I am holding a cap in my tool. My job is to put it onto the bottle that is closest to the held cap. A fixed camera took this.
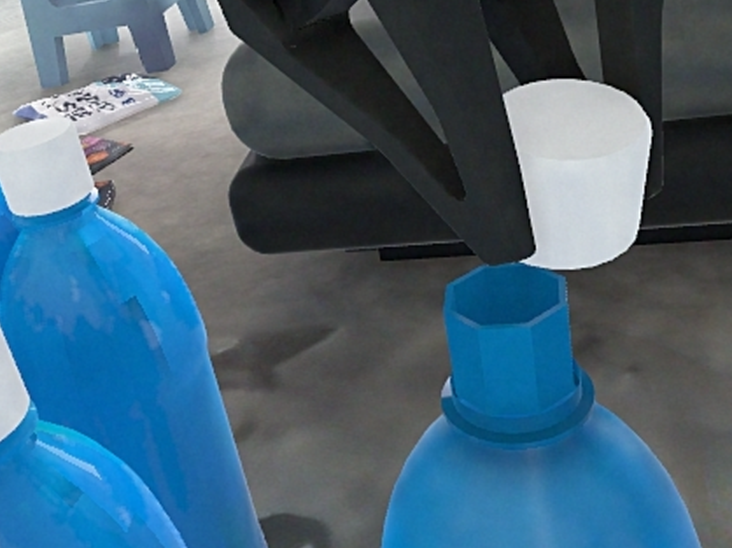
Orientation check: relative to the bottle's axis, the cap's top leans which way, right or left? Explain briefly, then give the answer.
Leading end at [557, 219]
20 mm back along its center line: [564, 135]
If it were straight, that would be at [550, 128]
The difference has a component of 12.4 px right
At about 5.48 px/mm, that's 12.4 / 5.48 = 2.3 mm
Its top leans asin(2.3 / 20) = 7° that way, so its leading end points left
Final answer: right
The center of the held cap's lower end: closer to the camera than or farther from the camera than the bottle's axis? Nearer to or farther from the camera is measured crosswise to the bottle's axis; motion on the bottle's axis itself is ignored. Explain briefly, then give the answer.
Leading end at [557, 219], bottle at [504, 294]
Gap along the axis ≈ 9.5 mm
Pushed straight on, it lands at [561, 260]
Its miss has a component of 29.1 px farther from the camera
Scale that way ≈ 2.6 px/mm
Offset = 29.1 / 2.6 = 11.2 mm
Final answer: farther
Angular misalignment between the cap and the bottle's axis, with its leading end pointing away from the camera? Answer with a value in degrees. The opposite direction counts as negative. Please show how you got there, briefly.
If it were straight, the cap would be seen about 62° from end-on
It's seen about 52° from end-on
Its top leans 62 - 52 = 10° closer to the camera, so its leading end points farther from the camera
Final answer: +10
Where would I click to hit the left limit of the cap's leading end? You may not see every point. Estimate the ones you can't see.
[479, 220]
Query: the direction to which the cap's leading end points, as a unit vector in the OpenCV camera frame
[0.11, 0.77, 0.62]
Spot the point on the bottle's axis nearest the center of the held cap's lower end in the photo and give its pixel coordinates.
[499, 253]
